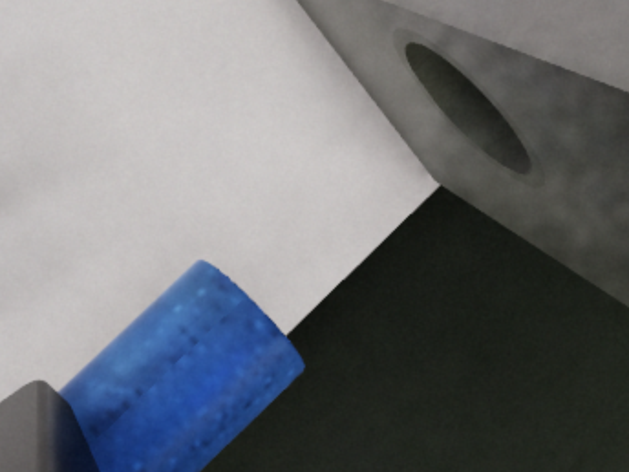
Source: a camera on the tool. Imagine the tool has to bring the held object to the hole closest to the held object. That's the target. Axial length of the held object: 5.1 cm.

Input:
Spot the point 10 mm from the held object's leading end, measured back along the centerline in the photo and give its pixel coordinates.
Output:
(180, 382)
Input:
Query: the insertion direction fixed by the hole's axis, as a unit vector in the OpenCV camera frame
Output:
[0.72, -0.69, -0.11]
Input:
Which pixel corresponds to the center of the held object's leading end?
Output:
(256, 310)
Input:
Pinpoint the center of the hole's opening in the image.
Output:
(467, 110)
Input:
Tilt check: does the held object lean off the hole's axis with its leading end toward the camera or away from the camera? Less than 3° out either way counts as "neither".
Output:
Away
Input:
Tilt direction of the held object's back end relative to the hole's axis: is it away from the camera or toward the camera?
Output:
Toward
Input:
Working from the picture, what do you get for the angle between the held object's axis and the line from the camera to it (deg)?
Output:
83°
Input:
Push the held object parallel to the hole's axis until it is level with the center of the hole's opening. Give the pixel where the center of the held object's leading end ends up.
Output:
(465, 107)
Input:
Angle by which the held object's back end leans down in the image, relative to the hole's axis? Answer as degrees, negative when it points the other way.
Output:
0
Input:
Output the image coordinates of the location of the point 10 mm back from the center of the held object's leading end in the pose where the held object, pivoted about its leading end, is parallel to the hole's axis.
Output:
(181, 381)
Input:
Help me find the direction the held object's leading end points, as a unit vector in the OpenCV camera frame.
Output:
[0.72, -0.69, 0.09]
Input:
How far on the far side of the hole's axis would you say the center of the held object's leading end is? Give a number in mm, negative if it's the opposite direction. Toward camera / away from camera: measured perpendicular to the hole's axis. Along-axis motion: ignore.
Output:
-0.1
